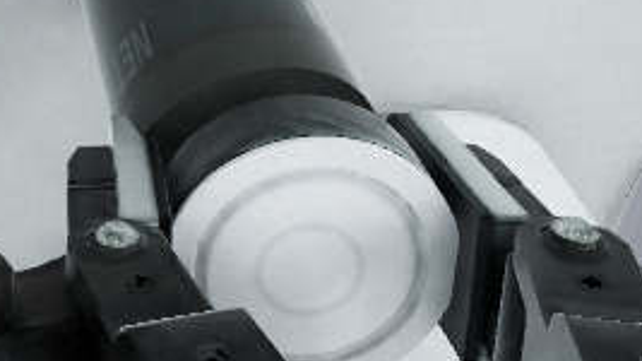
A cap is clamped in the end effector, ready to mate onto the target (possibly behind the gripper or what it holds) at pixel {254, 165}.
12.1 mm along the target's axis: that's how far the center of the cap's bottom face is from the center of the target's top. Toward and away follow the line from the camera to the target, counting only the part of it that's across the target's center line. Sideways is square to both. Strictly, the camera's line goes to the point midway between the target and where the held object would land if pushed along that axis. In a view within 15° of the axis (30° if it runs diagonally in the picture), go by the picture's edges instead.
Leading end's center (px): (288, 218)
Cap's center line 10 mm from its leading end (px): (304, 258)
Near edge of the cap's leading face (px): (242, 104)
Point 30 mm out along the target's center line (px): (320, 329)
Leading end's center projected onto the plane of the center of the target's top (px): (263, 158)
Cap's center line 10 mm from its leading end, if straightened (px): (311, 274)
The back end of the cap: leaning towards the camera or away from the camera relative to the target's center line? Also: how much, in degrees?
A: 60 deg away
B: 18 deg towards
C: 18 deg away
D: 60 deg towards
B
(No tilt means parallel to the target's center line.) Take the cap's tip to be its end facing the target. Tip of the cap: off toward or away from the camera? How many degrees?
Away, 18°
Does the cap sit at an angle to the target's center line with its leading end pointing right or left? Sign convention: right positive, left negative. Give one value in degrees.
0
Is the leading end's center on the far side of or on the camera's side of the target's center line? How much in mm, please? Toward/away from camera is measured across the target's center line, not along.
1 mm to the camera's side
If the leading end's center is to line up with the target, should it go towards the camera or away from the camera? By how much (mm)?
1 mm away
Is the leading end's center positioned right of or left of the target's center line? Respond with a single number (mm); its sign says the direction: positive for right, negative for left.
+2
